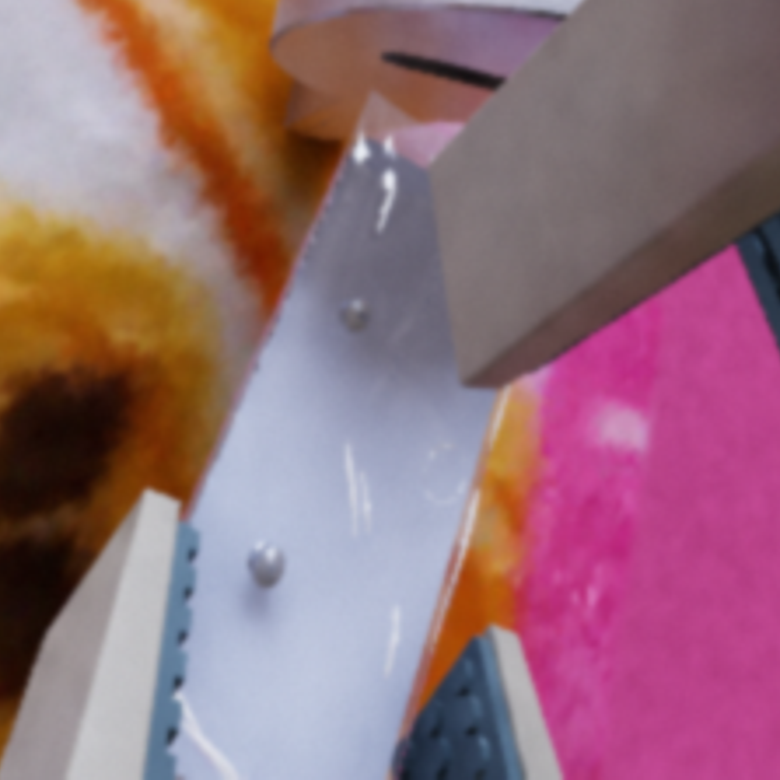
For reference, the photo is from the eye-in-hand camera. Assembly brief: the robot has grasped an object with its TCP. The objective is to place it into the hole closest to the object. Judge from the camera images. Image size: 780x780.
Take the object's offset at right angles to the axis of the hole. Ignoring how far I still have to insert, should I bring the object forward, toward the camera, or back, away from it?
I should bring it forward.
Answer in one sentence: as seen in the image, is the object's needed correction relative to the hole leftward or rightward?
Its needed correction is rightward.
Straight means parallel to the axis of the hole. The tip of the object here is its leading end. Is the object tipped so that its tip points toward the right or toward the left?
Its tip points toward the right.
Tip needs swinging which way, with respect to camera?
Toward the camera.
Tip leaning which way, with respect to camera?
Away from the camera.
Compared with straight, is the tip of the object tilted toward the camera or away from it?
The tip is tilted 8° away from the camera.
